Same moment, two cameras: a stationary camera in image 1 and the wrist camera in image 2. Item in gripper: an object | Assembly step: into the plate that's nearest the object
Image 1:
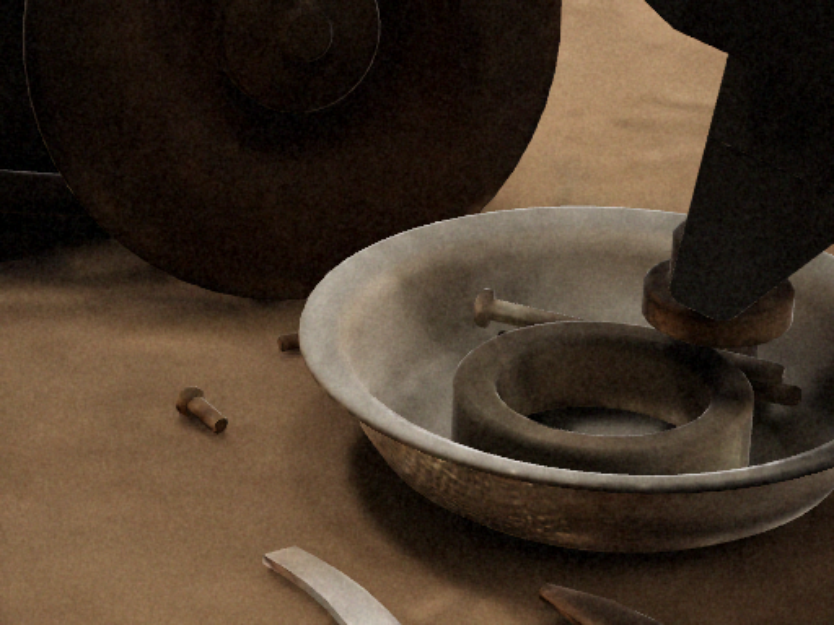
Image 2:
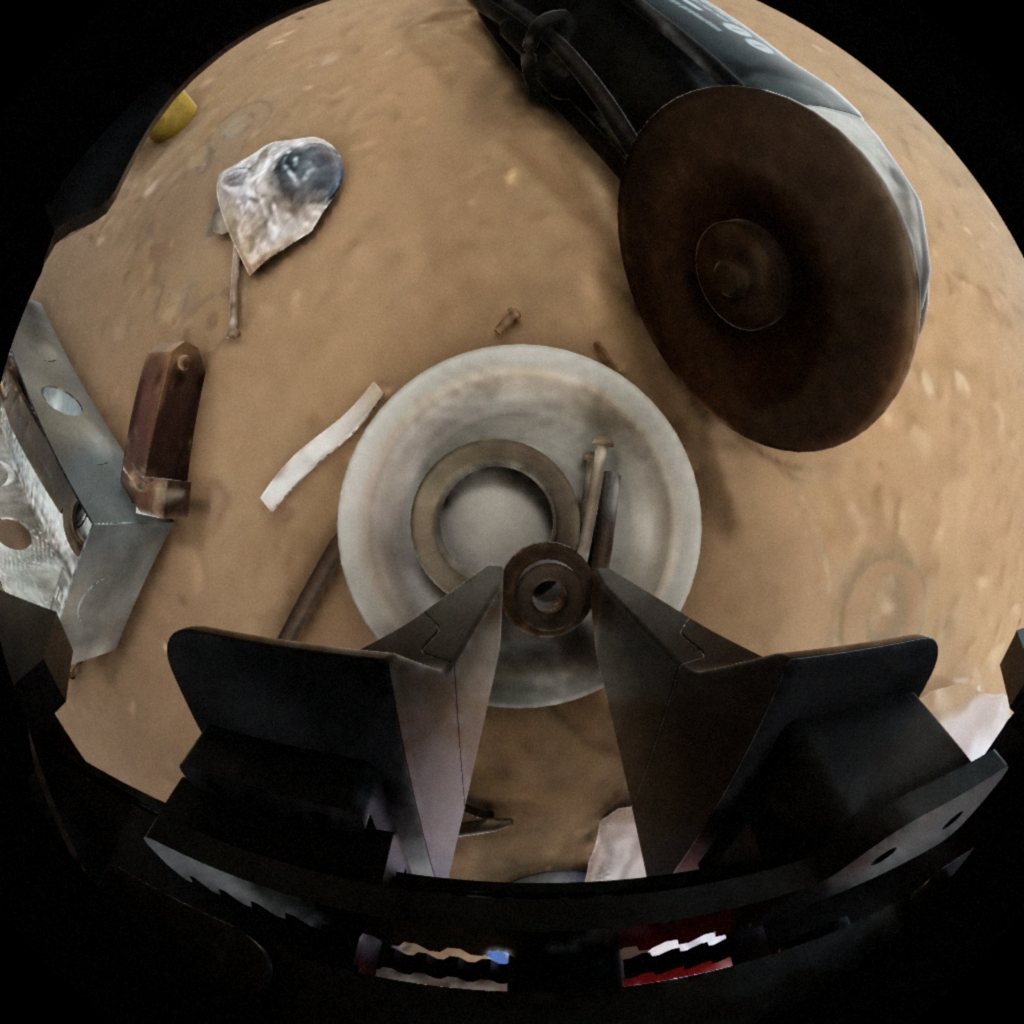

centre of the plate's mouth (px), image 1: (617, 331)
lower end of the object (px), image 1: (716, 316)
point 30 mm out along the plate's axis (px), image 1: (628, 163)
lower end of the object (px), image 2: (546, 587)
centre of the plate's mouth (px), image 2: (520, 528)
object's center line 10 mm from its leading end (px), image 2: (548, 594)
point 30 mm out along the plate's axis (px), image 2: (521, 534)
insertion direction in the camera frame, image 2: [0.01, 0.00, 1.00]
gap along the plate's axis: 1.2 mm
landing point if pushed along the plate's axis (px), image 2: (545, 586)
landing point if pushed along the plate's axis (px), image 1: (716, 322)
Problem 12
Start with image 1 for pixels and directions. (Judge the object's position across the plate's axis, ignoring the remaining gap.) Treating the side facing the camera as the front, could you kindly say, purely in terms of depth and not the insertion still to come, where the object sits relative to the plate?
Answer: Behind it
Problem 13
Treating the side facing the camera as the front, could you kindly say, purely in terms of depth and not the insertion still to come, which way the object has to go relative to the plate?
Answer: Toward the front
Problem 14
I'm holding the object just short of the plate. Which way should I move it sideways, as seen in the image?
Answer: Left.
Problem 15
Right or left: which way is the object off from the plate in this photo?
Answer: It's off to the right.
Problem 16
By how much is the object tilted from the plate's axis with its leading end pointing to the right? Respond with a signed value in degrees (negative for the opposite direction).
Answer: 0
